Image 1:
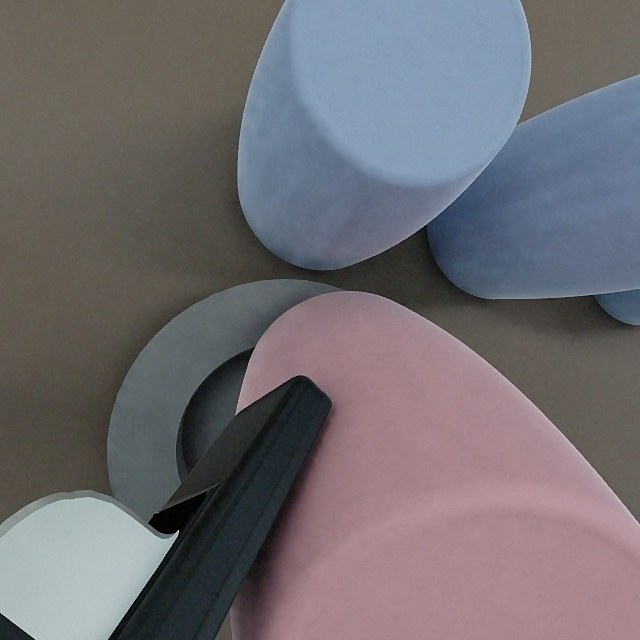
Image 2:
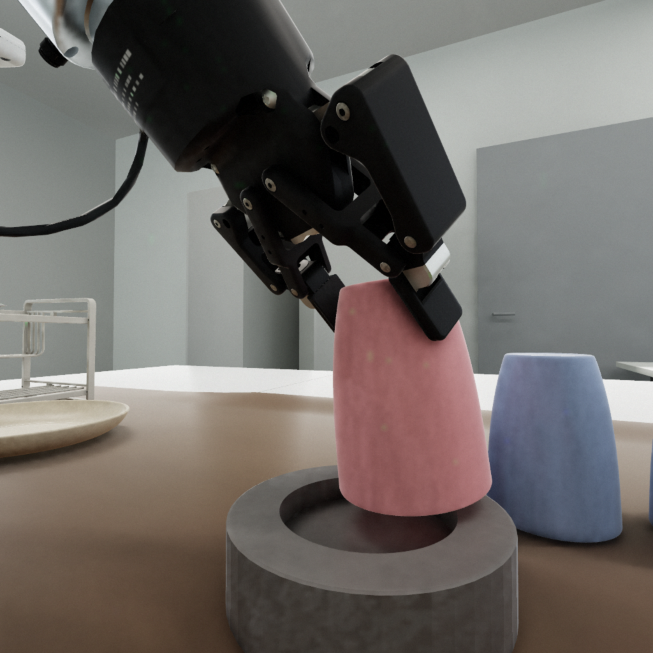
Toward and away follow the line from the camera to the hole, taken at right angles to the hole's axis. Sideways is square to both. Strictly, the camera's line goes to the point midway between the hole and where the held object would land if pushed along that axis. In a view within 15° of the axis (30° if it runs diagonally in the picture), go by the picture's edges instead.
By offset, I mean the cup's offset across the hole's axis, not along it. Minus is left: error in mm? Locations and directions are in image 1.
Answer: 30.0 mm

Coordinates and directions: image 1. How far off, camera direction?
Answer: 10.3 mm too close to the camera.

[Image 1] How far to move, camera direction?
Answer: 10.3 mm away from the camera.

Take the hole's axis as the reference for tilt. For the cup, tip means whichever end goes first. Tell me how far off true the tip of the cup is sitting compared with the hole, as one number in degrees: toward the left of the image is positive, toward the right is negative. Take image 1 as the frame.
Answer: -7°

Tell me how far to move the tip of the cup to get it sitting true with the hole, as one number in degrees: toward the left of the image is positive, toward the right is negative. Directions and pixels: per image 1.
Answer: 7°

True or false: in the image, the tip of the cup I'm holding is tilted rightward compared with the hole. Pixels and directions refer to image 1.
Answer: True
